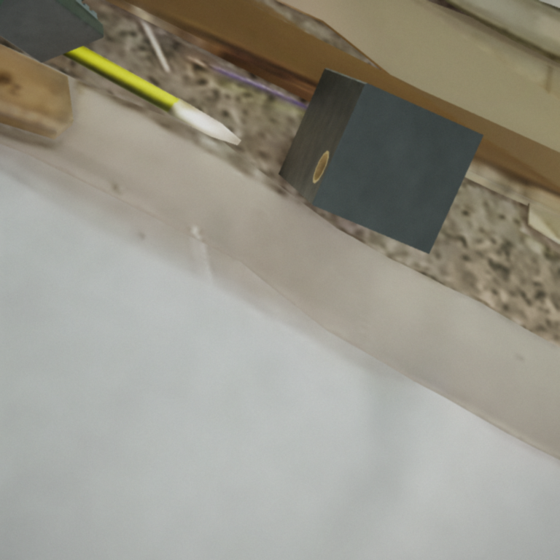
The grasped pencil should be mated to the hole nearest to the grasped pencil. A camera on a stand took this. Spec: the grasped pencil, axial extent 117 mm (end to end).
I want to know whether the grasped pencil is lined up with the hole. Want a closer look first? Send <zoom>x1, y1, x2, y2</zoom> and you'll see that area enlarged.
<zoom>110, 0, 360, 250</zoom>
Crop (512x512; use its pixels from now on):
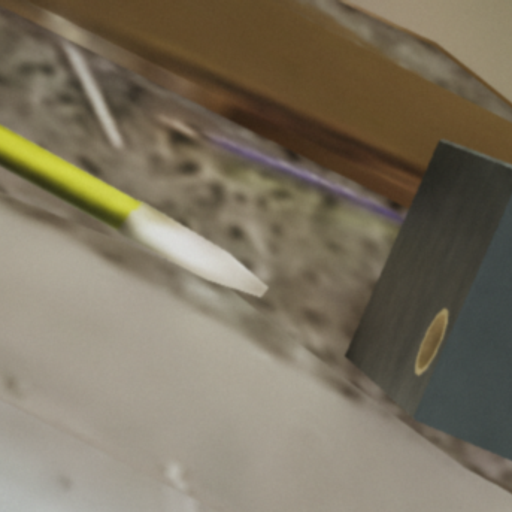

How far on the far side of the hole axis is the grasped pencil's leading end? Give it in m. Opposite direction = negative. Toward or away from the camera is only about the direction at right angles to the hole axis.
0.0038

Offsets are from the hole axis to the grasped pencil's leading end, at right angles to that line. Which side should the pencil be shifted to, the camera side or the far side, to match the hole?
The camera side, 3.8 mm.

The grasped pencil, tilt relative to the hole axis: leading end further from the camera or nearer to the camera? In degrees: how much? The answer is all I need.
4° nearer

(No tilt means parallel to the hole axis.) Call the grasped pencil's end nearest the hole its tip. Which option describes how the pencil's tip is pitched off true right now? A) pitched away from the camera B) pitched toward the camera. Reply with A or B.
B
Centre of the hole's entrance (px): (431,341)
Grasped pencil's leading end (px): (265,292)
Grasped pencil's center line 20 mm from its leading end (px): (152,229)
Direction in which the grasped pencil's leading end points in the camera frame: [0.87, 0.47, 0.17]

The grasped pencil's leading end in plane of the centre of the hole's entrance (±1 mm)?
No
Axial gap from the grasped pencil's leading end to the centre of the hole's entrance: 0.0268 m
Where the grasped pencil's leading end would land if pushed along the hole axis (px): (418,357)
